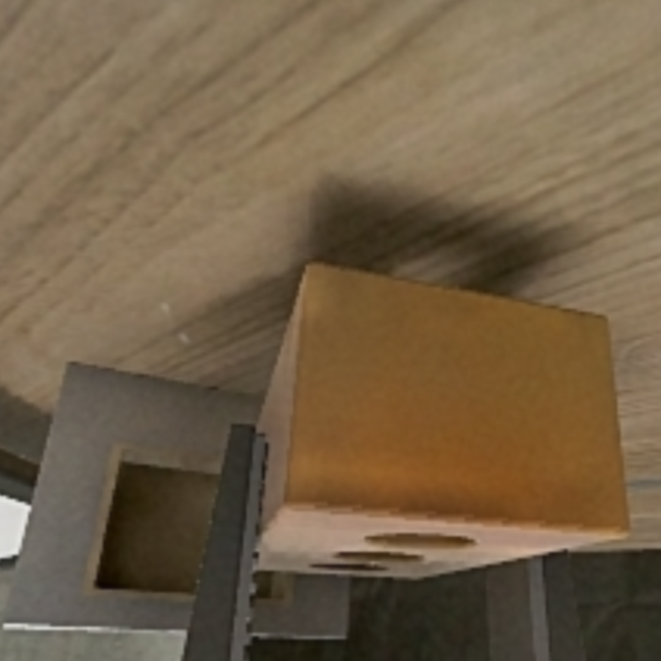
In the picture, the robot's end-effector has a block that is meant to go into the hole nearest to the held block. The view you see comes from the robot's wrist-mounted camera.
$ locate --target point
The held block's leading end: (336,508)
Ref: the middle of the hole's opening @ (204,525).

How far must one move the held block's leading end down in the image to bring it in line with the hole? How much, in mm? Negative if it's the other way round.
3.0
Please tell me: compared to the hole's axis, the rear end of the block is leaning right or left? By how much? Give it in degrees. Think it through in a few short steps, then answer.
Leading end at (336,508)
50 mm back along its center line: (381,471)
If it were straight, that would be at (409,477)
The difference has a component of 27.5 px left
At about 4.09 px/mm, that's 27.5 / 4.09 = 6.7 mm
Its rear end leans asin(6.7 / 50) = 8° that way, so its leading end points right
Answer: 8° left
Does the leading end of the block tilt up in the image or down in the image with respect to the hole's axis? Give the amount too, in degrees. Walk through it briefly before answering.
Leading end at (336,508)
50 mm back along its center line: (381,471)
If it were straight, that would be at (409,477)
The difference has a component of 4.4 px up in the image
At about 4.42 px/mm, that's 4.4 / 4.42 = 1.0 mm
Its rear end leans asin(1.0 / 50) = 1° that way, so its leading end points down in the image
Answer: 1° down
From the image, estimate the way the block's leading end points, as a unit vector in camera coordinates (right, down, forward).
[-0.29, 0.34, 0.90]
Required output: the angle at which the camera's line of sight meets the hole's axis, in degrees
10
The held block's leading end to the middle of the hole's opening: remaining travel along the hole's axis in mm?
Hard to tell when looking along the axis: about 14 to 36 mm. A side view would help.
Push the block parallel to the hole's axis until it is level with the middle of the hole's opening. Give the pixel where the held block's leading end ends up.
(303,521)
